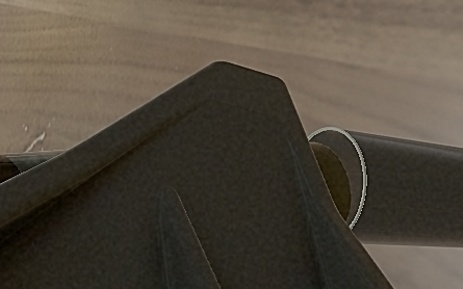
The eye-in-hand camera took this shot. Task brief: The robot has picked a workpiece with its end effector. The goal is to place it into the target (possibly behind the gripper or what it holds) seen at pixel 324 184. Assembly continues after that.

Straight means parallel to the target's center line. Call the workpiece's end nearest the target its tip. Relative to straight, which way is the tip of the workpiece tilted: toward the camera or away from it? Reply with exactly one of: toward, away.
away

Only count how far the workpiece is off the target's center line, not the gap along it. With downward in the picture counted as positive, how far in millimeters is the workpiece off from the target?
+1 mm

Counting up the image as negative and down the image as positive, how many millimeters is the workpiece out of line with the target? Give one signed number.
+1 mm

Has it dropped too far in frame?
Yes

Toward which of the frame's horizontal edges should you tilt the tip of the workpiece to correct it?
Toward the bottom edge

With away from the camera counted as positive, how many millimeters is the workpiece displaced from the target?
-2 mm
